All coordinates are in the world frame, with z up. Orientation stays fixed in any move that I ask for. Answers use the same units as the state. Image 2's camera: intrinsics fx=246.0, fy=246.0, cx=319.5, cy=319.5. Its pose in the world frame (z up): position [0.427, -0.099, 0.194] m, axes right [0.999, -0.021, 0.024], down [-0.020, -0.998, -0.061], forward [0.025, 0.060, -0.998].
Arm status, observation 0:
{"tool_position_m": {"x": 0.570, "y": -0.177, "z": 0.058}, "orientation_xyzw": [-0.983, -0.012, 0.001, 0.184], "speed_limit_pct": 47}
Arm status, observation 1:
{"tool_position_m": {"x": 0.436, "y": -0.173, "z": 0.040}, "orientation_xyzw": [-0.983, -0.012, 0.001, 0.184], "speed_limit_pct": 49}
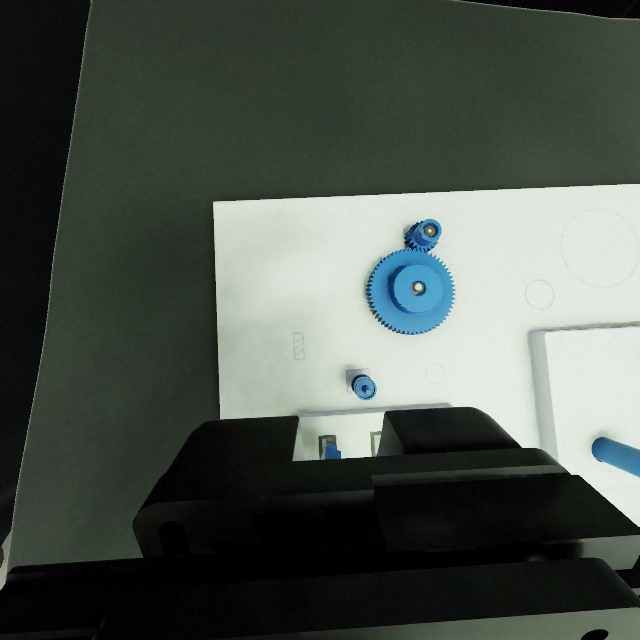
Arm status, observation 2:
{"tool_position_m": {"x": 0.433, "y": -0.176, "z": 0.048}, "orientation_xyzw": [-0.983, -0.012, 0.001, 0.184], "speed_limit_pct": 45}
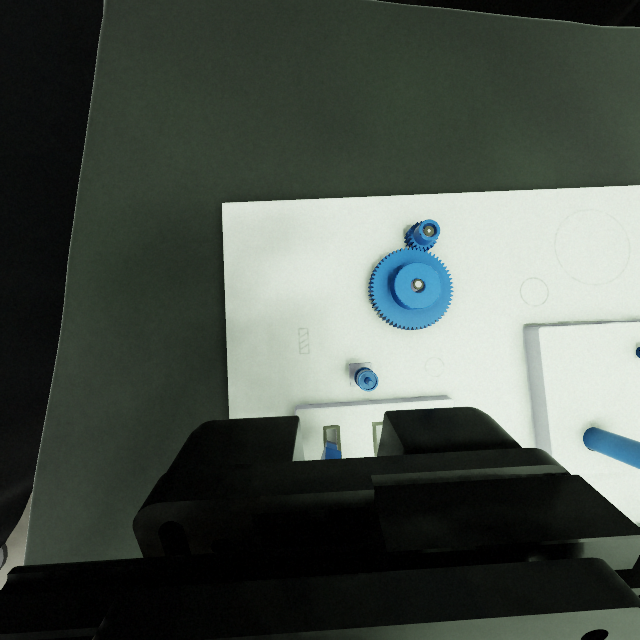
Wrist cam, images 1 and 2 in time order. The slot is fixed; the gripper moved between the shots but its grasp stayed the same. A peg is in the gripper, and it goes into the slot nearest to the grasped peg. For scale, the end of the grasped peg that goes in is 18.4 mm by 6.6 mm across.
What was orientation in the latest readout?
[-0.983, -0.012, 0.001, 0.184]
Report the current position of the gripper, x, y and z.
{"x": 0.433, "y": -0.176, "z": 0.048}
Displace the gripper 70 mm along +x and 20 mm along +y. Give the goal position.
{"x": 0.503, "y": -0.156, "z": 0.048}
